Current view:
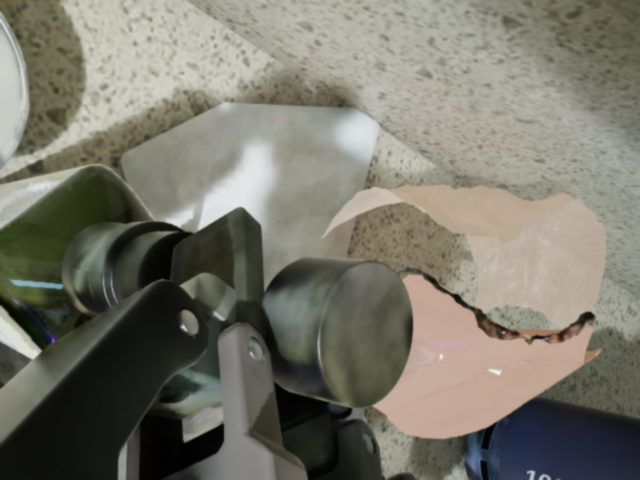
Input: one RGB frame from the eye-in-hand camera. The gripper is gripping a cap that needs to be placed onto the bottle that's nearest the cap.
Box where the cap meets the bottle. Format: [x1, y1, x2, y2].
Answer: [70, 90, 460, 480]
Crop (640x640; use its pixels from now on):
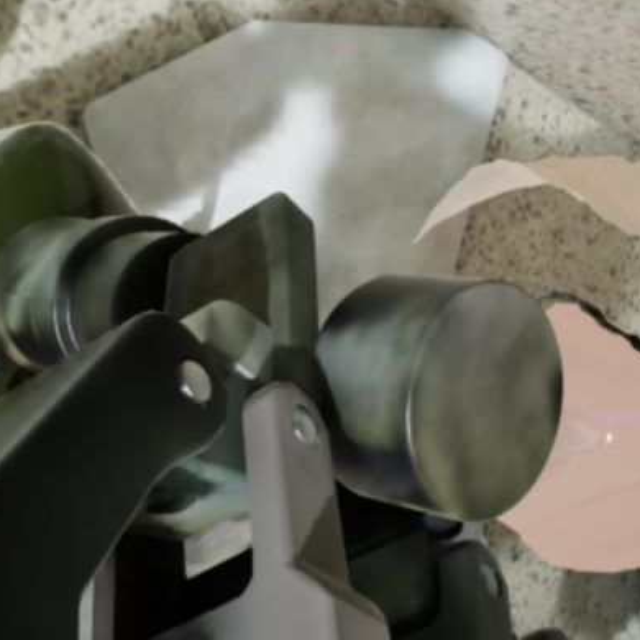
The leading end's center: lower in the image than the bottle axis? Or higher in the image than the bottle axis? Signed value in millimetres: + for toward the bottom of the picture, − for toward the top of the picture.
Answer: +5.7
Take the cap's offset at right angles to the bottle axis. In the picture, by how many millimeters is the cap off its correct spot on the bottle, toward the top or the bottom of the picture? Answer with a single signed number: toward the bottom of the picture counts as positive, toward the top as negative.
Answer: +5.7 mm
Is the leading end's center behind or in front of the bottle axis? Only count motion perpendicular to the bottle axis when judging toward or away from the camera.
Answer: behind
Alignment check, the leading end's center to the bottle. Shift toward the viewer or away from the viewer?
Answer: toward
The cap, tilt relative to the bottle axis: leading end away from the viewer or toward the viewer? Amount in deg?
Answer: toward, 11 deg
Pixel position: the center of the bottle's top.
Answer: [189, 312]
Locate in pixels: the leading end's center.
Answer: [384, 383]
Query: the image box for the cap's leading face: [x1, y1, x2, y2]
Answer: [300, 273, 457, 494]
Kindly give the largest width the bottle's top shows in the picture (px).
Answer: 163 px
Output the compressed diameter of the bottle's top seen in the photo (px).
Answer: 148 px
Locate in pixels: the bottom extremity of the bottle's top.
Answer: [175, 394]
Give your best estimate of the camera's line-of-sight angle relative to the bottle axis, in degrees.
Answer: 25 deg
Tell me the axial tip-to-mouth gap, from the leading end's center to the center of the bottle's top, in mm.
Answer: 34.4 mm
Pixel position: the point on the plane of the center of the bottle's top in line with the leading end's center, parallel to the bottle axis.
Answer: [262, 361]
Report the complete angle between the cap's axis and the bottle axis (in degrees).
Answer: 11 deg
